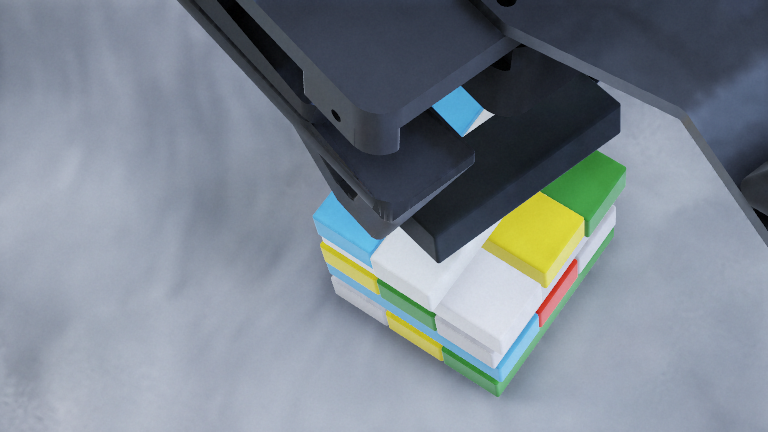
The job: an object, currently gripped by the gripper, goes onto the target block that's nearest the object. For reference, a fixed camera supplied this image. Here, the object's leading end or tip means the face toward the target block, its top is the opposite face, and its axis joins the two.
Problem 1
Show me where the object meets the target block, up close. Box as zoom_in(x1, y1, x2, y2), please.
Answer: zoom_in(270, 0, 640, 370)
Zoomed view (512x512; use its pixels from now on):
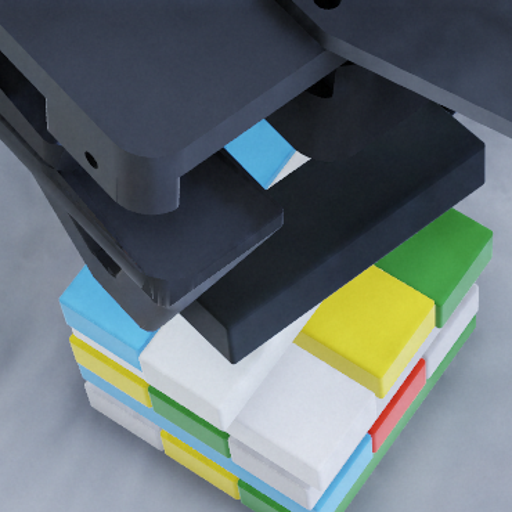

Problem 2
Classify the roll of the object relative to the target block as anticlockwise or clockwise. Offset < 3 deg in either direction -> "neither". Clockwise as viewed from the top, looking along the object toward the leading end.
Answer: Clockwise

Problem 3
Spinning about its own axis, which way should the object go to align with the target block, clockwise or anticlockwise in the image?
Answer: It should go anticlockwise.

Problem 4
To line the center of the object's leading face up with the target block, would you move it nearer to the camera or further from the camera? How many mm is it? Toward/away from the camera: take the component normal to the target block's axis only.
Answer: Nearer, 1 mm

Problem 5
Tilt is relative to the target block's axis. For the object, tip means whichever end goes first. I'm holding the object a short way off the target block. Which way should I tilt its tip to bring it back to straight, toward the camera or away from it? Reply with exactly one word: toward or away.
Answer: away

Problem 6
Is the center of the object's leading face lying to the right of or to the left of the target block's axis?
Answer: Left

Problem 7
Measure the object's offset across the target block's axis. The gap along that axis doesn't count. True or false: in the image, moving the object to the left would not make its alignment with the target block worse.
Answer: False
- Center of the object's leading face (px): (327, 242)
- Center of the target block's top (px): (368, 315)
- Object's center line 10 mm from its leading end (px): (324, 203)
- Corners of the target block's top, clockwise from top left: (357, 252), (438, 300), (380, 380), (299, 330)
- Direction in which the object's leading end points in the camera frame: [0.10, 0.58, 0.81]
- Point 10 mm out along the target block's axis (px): (367, 291)
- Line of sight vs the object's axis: 37 deg
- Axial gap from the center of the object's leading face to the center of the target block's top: 28 mm
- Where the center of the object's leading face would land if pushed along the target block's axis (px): (334, 314)
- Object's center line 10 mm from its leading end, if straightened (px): (324, 214)
